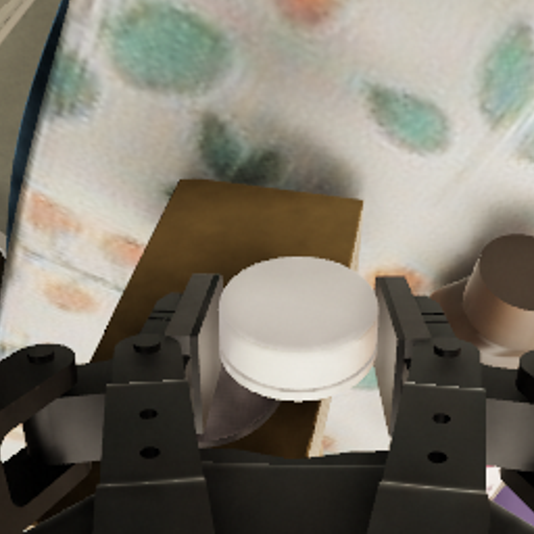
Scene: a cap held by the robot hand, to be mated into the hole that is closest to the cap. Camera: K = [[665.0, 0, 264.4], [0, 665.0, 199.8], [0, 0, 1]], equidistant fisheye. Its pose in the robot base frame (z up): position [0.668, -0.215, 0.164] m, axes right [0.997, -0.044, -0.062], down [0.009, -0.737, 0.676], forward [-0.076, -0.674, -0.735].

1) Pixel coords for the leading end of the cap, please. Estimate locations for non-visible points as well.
(298, 345)
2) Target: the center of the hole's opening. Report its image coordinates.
(202, 371)
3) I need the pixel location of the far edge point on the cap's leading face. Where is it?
(287, 298)
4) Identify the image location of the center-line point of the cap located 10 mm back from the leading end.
(298, 312)
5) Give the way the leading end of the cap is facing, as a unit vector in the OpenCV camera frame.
[0.02, 0.88, 0.48]
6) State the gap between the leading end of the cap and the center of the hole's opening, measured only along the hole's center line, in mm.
9.4 mm
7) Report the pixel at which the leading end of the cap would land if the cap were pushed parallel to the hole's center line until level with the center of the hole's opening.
(298, 367)
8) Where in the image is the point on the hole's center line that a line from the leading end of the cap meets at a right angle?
(197, 349)
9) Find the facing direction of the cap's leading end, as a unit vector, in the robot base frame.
[-0.01, -0.97, 0.24]
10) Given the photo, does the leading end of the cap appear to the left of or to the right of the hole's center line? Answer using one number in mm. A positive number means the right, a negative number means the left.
23.8
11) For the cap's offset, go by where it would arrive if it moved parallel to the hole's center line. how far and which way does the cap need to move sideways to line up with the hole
23.8 mm left
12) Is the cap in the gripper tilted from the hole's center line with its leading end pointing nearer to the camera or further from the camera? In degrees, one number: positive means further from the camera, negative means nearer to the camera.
-13
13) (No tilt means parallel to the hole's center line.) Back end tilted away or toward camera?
away
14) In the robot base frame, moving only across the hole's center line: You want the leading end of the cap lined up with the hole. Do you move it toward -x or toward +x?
-x
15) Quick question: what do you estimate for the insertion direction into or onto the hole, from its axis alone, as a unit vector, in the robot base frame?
[0.00, -1.00, 0.00]
